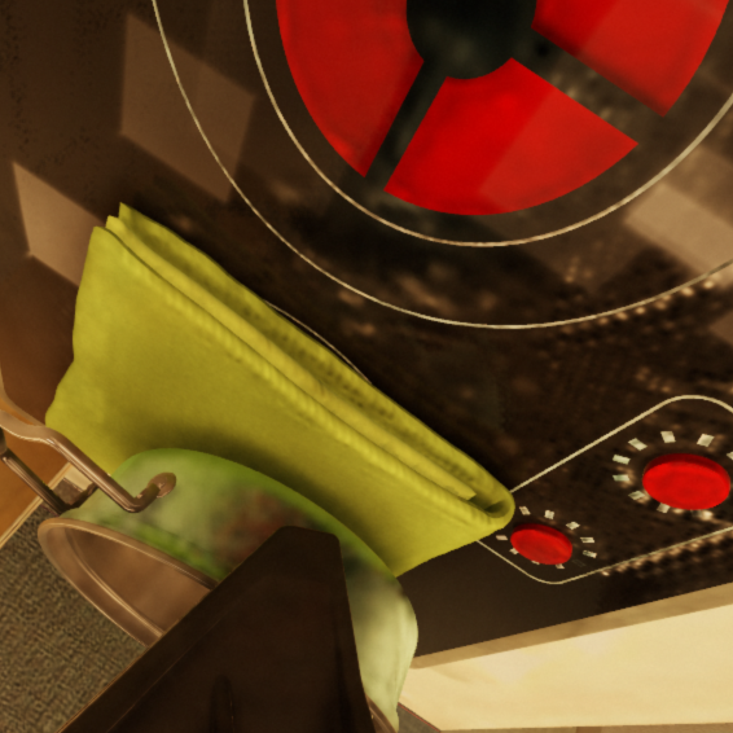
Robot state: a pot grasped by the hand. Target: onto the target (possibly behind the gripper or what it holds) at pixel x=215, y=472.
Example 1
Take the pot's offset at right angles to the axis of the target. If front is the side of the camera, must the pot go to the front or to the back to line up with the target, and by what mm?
To the front, 7.0 mm.

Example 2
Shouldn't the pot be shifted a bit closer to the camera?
Yes

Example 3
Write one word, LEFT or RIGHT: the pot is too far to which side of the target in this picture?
RIGHT

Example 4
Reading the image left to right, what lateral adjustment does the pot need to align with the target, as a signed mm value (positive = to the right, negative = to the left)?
-23.1 mm
